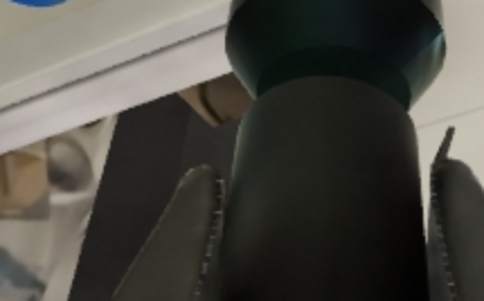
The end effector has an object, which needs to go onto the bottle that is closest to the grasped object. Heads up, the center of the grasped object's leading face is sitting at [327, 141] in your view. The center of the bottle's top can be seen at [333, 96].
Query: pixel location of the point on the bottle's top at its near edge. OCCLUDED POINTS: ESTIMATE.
[335, 40]

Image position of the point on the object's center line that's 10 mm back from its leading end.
[324, 220]

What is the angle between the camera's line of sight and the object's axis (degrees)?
49.9

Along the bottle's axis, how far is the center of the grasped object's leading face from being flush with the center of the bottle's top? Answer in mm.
5.8 mm

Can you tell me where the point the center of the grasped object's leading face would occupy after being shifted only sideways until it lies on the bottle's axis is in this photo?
[331, 139]

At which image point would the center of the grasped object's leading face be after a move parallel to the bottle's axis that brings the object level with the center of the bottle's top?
[329, 98]

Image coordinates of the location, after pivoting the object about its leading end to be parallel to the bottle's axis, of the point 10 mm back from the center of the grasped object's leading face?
[324, 227]

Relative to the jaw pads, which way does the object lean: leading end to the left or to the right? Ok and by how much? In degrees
0.0 degrees

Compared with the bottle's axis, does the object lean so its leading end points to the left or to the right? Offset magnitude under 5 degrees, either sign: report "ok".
ok

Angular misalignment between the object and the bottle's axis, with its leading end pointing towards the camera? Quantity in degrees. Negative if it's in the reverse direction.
-7.0

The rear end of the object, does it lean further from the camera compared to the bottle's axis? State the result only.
no
